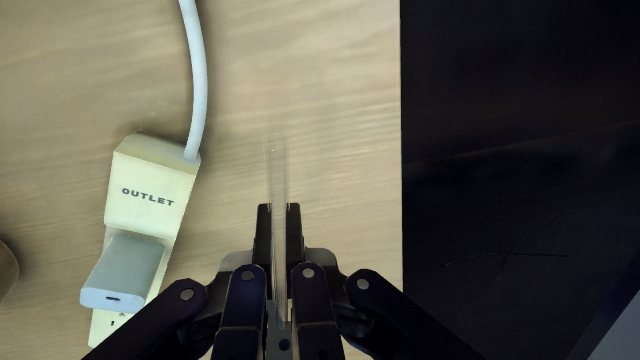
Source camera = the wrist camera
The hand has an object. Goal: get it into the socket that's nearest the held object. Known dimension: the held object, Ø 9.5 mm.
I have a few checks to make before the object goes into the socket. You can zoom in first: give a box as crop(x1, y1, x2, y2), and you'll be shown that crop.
crop(240, 260, 340, 360)
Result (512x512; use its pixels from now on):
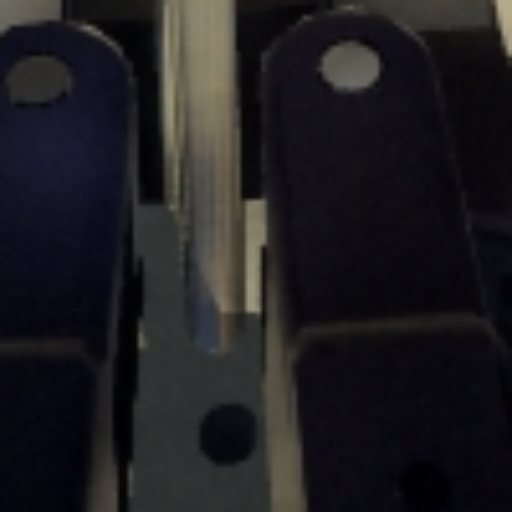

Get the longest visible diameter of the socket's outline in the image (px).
64 px

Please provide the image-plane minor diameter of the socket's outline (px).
60 px

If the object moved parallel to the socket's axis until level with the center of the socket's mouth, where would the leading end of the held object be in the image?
[218, 413]

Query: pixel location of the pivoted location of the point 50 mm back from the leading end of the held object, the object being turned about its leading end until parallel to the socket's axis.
[211, 141]

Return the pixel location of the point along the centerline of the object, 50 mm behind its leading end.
[213, 221]

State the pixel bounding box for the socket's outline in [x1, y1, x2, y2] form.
[197, 403, 259, 464]

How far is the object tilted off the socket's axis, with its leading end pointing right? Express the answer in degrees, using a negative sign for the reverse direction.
0

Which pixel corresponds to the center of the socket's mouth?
[228, 433]

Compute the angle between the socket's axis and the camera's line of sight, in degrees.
27°

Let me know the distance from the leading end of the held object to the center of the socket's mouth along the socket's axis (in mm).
28.4 mm

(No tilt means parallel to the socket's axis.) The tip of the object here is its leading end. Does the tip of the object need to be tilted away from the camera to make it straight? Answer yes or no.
no

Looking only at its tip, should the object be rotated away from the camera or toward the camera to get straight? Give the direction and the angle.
Toward the camera, 14°

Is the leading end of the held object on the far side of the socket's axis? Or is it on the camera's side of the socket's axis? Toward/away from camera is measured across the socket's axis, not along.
far side

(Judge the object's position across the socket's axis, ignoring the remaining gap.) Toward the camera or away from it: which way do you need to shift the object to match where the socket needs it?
Toward

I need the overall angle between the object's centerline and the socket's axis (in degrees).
14°
